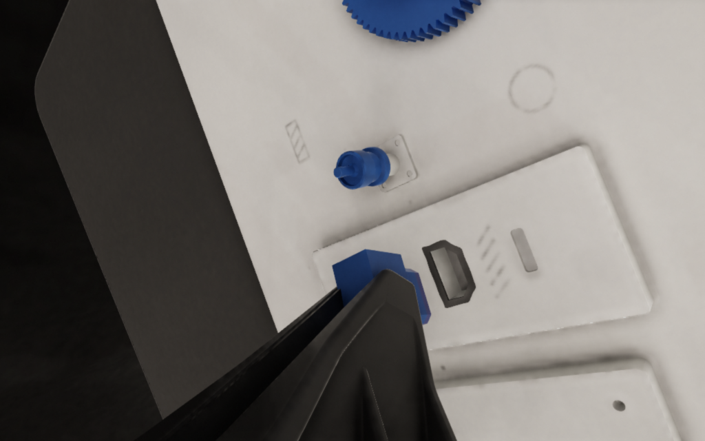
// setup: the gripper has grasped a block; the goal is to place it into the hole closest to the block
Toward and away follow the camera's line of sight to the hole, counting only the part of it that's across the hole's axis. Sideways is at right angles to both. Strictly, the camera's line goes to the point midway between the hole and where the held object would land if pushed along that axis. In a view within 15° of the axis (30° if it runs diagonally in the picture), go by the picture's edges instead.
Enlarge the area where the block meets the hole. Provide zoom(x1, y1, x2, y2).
zoom(350, 190, 520, 360)
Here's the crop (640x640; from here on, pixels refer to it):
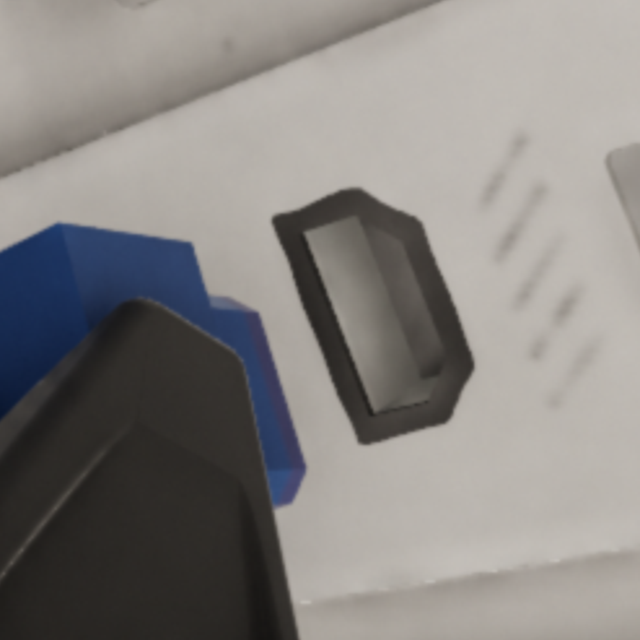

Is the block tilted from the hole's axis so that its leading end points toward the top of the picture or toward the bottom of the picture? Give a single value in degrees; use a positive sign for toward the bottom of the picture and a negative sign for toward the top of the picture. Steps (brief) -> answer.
Leading end at x=241, y=405
10 mm back along its center line: x=170, y=404
If it were straight, that would be at x=173, y=448
The difference has a component of 39.1 px toward the top of the picture
At about 13.87 px/mm, that's 39.1 / 13.87 = 2.8 mm
Its rear end leans asin(2.8 / 10) = 16° that way, so its leading end points toward the bottom of the picture
Final answer: 16

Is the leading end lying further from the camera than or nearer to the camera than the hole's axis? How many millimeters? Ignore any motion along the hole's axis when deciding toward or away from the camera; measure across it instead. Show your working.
Leading end at x=241, y=405, hole at x=378, y=312
Gap along the axis ≈ 31.7 mm
Pushed straight in, it lands at x=414, y=297
Its miss has a component of 37.7 px nearer to the camera
Scale that way ≈ 9.41 px/mm
Offset = 37.7 / 9.41 = 4.0 mm
Final answer: nearer, 4.0 mm

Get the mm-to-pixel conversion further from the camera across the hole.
9.3

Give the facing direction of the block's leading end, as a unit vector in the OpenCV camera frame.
[0.62, 0.14, 0.77]
